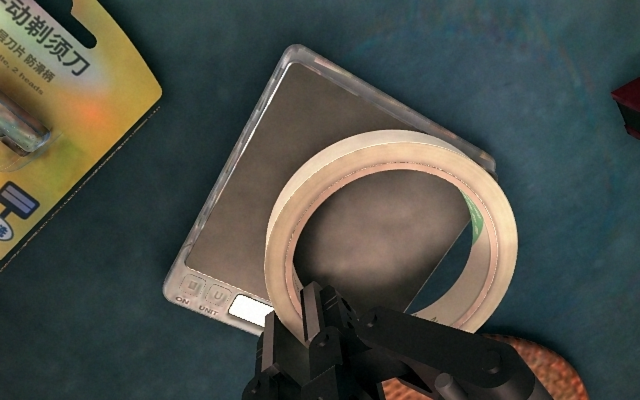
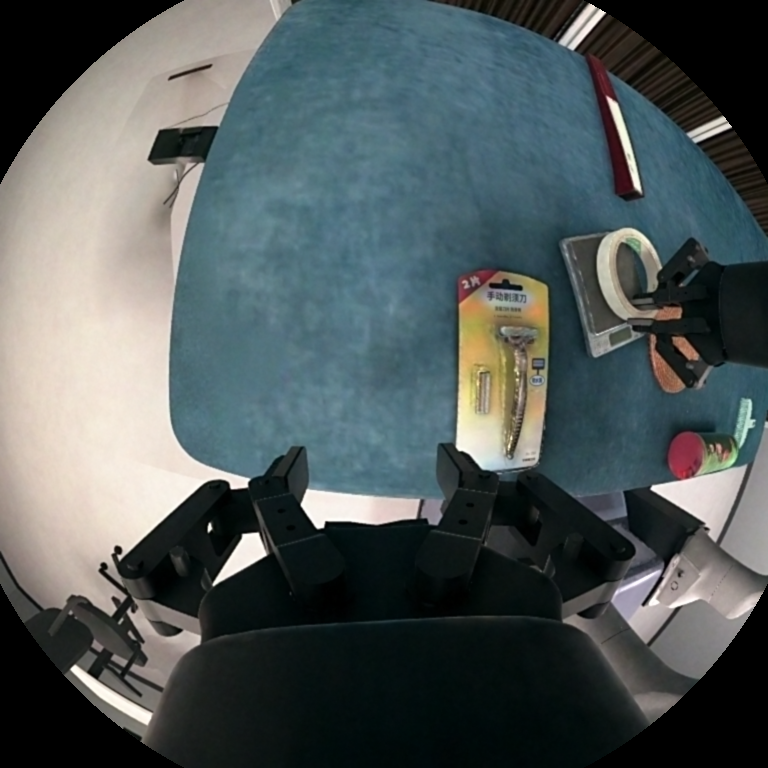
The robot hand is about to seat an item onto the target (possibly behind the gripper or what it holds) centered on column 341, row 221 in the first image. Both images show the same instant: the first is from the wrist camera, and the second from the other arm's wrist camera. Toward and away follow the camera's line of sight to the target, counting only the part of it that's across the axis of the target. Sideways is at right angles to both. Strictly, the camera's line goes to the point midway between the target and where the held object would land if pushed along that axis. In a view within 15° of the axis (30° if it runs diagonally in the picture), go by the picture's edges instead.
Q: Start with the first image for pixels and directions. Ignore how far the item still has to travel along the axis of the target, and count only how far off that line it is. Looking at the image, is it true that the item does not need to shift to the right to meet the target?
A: Yes
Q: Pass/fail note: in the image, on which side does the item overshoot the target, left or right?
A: Right
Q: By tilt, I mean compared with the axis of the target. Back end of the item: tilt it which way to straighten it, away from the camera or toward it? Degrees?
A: Away from the camera, 2°
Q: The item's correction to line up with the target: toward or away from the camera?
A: Toward
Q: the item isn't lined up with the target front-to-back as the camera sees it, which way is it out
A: back, away from the camera
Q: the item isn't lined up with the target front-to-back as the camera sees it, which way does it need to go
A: forward, toward the camera
